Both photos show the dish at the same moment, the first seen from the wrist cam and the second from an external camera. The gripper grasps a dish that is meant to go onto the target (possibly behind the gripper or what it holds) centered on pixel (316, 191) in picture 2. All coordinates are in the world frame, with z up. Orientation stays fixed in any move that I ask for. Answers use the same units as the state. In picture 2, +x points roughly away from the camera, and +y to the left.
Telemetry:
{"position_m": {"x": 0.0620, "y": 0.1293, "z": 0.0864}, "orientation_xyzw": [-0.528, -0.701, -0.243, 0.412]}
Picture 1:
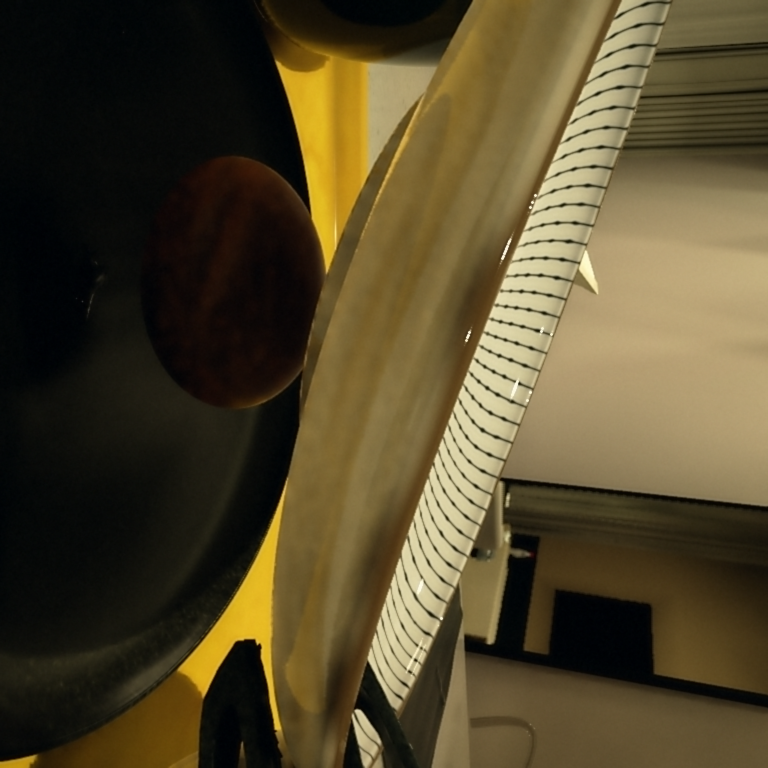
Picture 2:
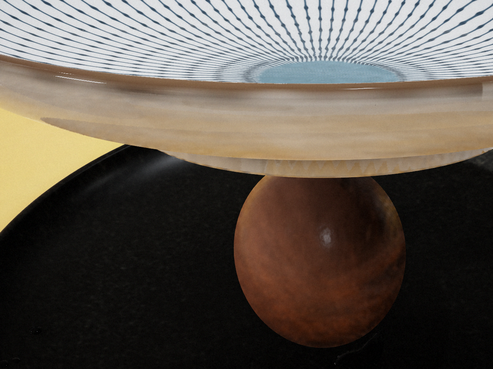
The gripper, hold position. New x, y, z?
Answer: {"x": 0.0620, "y": 0.1293, "z": 0.0864}
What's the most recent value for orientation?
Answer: [-0.528, -0.701, -0.243, 0.412]
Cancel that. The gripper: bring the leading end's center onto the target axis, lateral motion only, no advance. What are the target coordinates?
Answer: {"x": 0.0619, "y": 0.1314, "z": 0.0864}
